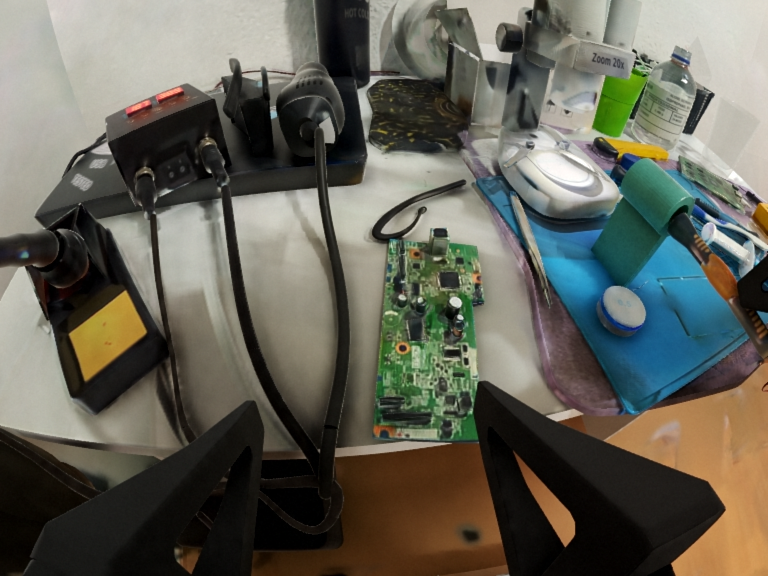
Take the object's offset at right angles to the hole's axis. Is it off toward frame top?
No
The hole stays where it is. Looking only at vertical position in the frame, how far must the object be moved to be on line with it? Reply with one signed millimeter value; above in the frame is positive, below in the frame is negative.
+3.2 mm
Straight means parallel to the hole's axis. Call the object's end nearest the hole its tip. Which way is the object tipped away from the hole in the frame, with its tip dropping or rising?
rising
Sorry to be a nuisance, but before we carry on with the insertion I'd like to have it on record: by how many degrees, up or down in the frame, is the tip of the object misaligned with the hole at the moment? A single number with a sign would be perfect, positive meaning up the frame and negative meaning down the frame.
+2°
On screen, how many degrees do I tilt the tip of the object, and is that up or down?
2°, down
